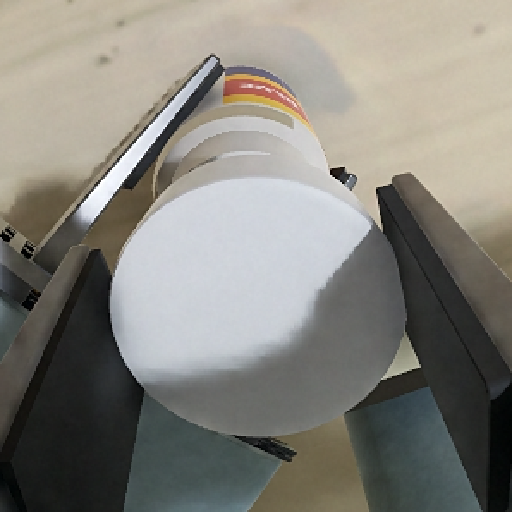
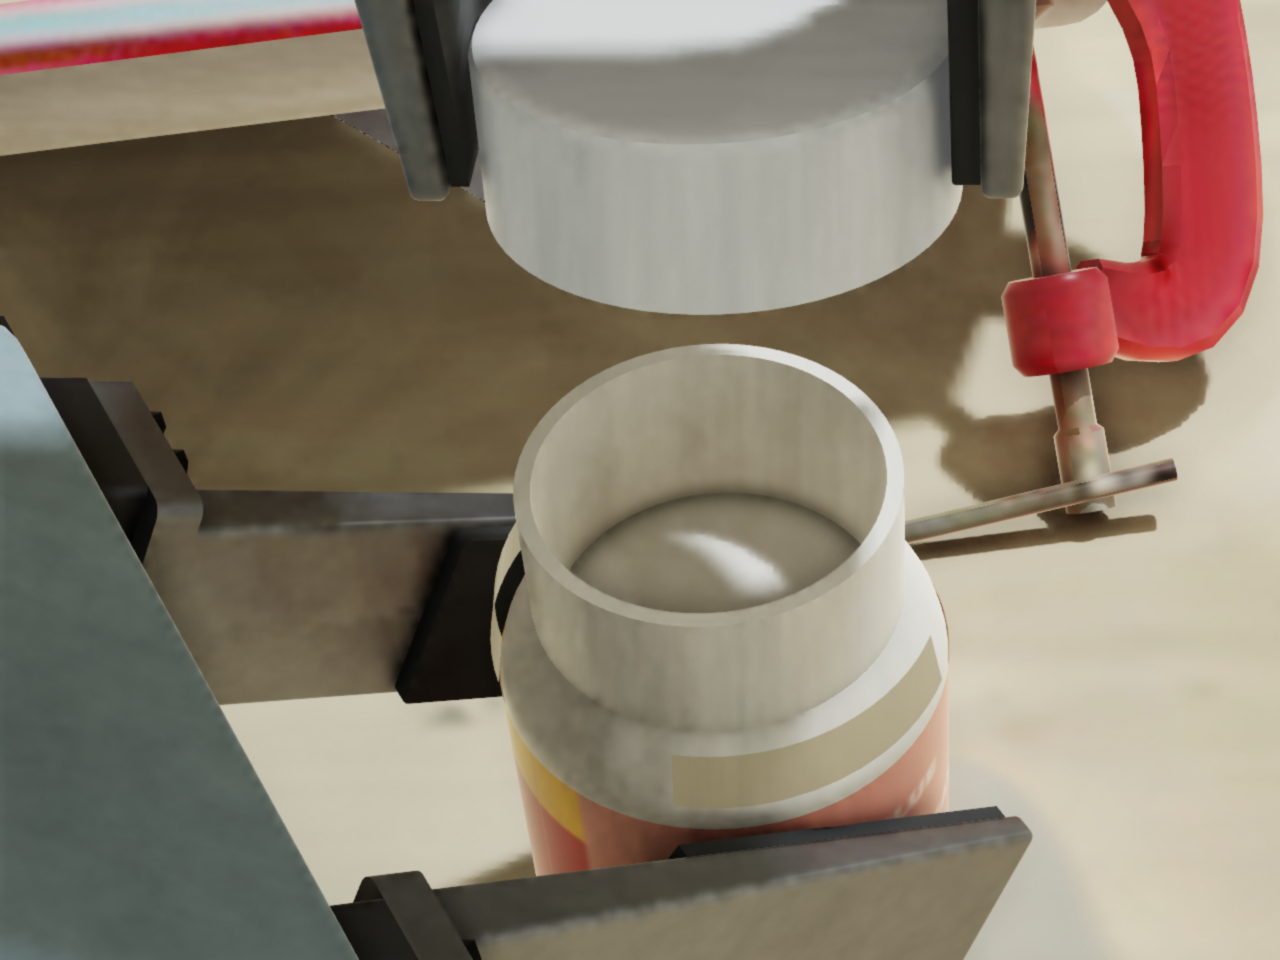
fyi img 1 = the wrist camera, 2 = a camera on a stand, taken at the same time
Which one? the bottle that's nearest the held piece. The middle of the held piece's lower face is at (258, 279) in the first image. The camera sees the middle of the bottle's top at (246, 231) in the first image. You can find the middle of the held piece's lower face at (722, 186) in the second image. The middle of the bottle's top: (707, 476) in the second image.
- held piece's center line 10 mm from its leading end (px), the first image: (258, 300)
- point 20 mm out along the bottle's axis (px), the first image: (248, 269)
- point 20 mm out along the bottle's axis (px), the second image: (694, 354)
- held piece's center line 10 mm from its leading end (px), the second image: (718, 105)
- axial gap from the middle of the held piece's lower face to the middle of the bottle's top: 38.0 mm
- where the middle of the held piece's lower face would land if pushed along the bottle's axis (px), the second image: (744, 428)
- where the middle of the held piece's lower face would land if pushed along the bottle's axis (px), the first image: (252, 202)
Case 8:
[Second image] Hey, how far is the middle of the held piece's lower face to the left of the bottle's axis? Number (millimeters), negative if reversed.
-4.9
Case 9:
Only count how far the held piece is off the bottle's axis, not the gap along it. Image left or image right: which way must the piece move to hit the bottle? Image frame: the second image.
Image left
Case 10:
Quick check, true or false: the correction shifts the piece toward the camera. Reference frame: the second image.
True
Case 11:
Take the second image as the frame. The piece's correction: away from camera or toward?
Toward the camera.
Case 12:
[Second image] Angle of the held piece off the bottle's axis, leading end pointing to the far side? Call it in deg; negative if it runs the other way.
-10
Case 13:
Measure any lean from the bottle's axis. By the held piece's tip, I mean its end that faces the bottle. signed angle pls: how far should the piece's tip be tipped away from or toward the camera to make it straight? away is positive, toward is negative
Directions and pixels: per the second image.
+10°
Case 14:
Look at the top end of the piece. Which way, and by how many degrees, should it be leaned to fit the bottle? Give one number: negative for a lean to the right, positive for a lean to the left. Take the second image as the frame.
+2°
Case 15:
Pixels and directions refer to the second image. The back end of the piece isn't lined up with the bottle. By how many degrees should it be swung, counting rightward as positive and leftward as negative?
-2°
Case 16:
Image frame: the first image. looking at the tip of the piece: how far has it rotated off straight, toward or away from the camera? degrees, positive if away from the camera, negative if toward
+10°
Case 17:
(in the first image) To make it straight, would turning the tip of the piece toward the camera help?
Yes
